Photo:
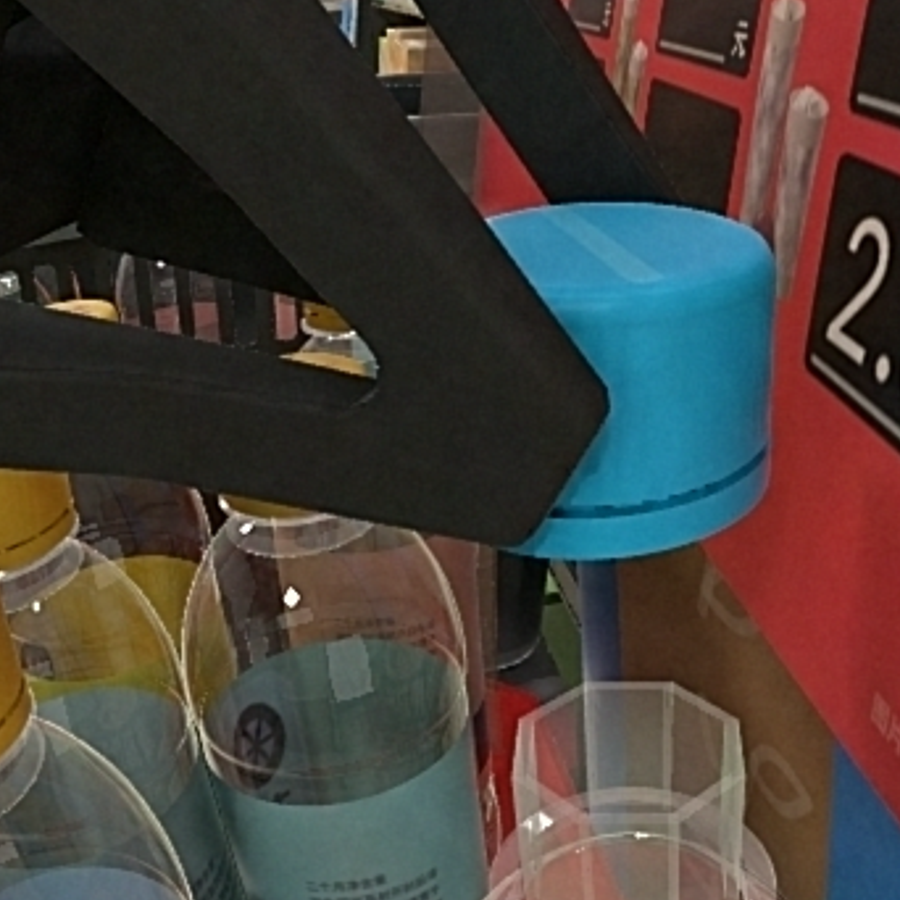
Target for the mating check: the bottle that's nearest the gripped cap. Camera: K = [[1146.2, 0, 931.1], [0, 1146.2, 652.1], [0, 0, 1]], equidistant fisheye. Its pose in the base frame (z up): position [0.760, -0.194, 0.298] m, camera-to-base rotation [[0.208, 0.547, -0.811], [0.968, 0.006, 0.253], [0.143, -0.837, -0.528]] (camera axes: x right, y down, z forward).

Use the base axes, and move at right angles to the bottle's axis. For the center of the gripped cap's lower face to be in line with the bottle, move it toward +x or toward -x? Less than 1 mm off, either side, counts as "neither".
+x

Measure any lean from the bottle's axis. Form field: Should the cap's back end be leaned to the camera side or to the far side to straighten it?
The back end should be leaned 3° to the far side.

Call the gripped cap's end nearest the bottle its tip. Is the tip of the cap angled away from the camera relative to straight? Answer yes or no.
yes

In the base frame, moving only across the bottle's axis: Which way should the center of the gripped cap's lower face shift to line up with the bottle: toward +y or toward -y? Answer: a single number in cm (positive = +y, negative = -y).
0.27

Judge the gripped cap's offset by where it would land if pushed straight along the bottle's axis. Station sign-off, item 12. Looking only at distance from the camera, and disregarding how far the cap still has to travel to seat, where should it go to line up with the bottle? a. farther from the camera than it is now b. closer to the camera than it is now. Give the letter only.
b

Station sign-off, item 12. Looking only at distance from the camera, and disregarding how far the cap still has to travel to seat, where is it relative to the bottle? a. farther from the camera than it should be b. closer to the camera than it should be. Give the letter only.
a

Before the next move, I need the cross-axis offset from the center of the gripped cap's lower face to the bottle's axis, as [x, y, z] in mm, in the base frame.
[1.3, 2.7, 0.0]

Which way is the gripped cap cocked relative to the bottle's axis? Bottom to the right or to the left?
Right

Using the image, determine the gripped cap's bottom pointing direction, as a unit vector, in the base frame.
[-0.05, 0.05, -1.00]

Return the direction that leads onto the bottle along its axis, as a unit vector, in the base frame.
[0.00, 0.00, -1.00]
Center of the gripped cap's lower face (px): (599, 470)
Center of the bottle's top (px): (628, 747)
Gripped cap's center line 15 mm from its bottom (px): (595, 305)
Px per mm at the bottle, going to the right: 10.0
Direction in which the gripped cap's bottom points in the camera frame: [-0.11, 0.81, 0.58]
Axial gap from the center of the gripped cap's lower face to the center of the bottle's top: 2.91 cm
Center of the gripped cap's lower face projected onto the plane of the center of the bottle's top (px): (601, 739)
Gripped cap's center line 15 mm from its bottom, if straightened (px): (604, 302)
